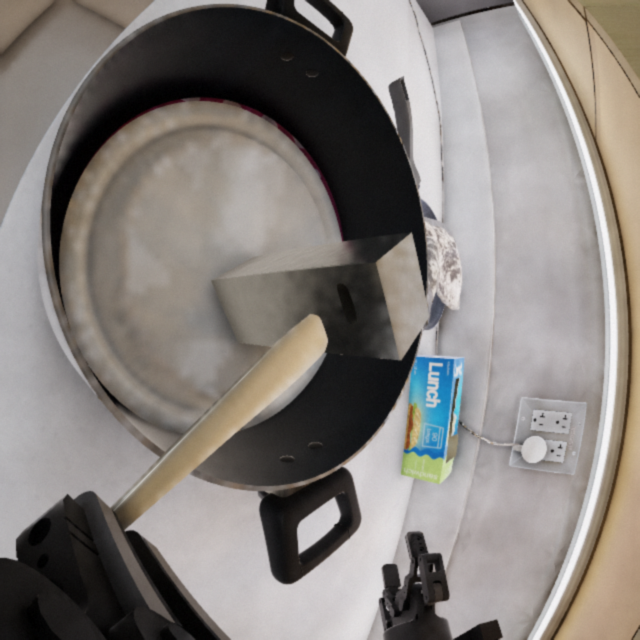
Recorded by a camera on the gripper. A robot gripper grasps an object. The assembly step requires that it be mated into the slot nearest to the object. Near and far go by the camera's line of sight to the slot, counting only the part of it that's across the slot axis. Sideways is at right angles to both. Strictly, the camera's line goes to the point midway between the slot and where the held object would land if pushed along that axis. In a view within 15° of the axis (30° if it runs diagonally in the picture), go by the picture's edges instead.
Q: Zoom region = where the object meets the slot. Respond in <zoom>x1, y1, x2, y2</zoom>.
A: <zoom>200, 240, 440, 480</zoom>
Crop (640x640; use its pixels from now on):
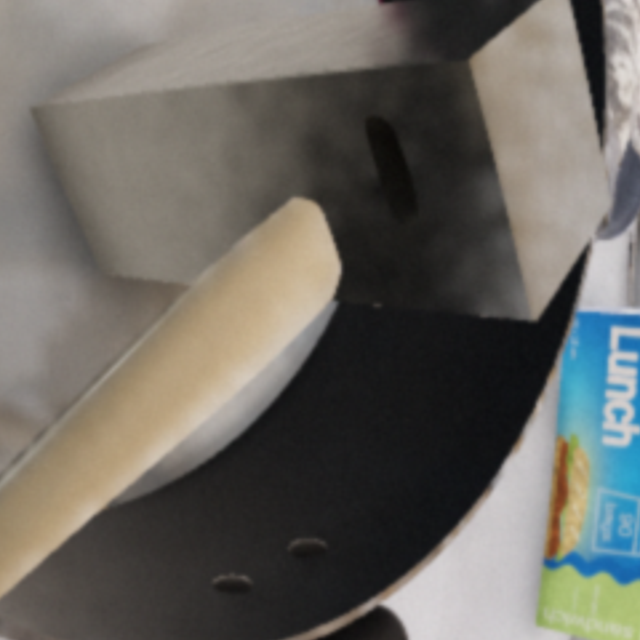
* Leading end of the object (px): (326, 238)
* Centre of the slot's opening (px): (393, 172)
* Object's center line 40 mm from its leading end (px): (101, 451)
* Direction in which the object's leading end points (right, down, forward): [0.55, -0.50, 0.66]
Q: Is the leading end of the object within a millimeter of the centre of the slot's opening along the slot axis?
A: No
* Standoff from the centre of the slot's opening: 23.1 mm
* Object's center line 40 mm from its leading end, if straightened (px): (97, 447)
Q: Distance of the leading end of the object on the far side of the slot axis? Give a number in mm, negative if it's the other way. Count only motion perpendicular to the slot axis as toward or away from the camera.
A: -5.7
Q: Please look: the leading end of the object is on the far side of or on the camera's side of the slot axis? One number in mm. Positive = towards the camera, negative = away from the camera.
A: 5.7
